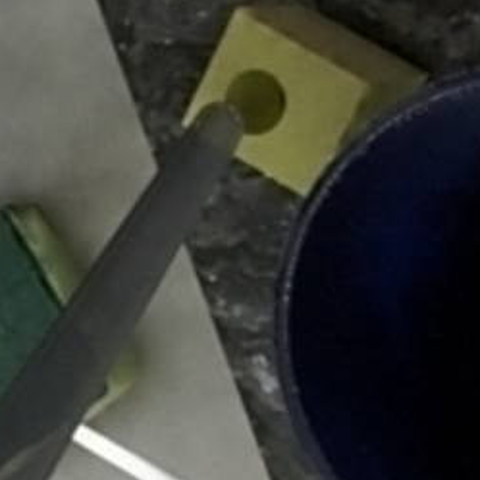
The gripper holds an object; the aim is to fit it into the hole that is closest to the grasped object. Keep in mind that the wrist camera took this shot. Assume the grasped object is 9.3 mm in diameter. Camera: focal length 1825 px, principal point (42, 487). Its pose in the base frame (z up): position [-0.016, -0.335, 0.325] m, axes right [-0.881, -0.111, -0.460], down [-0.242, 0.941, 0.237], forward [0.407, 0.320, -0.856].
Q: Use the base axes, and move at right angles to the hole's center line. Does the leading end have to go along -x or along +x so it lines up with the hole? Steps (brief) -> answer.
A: Move toward the bottom of the picture ≈ -3.2 mm, along [-0.30, 0.95, 0.00]
Move to the far side ≈ -3.5 mm, along [0.95, 0.30, 0.00]
x: -3.2 × -0.3 + -3.5 × 0.95 = -2.4 mm
Answer: -x
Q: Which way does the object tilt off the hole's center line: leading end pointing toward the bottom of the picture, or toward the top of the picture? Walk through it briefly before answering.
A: Leading end at (219, 126)
50 mm back along its center line: (174, 197)
If it were straight, that would be at (101, 147)
The difference has a component of 61.0 px toward the bottom of the picture
At about 6.36 px/mm, that's 61.0 / 6.36 = 9.6 mm
Its tail end leans asin(9.6 / 50) = 11° that way, so its leading end points toward the top of the picture
Answer: Up
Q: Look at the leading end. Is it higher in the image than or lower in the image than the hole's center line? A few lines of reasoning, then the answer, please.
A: Leading end at (219, 126), hole at (254, 102)
Gap along the axis ≈ 10.3 mm
Pushed straight in, it lands at (239, 122)
Its miss has a component of 17.6 px toward the bottom of the picture
Scale that way ≈ 5.43 px/mm
Offset = 17.6 / 5.43 = 3.2 mm
Answer: Lower
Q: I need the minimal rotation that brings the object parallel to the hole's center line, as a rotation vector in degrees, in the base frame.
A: [7, 15, 0]
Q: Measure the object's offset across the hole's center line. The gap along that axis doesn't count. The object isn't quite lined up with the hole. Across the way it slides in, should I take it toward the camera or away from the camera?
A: toward
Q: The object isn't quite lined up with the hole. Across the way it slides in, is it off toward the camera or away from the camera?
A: away
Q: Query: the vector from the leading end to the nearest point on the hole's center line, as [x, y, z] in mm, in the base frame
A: [-2.3, -4.1, 0.0]
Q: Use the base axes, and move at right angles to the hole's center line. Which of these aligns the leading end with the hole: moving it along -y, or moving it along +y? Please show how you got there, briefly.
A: Move toward the bottom of the picture ≈ -3.2 mm, along [-0.30, 0.95, 0.00]
Move to the far side ≈ -3.5 mm, along [0.95, 0.30, 0.00]
y: -3.2 × 0.95 + -3.5 × 0.3 = -4.1 mm
Answer: -y
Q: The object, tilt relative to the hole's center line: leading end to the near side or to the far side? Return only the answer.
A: Far side
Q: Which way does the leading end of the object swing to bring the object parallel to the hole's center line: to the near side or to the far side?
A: Near side
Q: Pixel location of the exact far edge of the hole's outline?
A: (224, 107)
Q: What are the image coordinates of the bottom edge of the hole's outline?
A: (259, 135)
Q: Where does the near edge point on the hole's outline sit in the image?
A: (285, 97)
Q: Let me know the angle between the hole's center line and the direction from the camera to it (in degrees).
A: 21
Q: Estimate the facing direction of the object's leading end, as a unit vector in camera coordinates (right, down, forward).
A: [0.23, -0.40, 0.89]
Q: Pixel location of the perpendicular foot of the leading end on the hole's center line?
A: (234, 105)
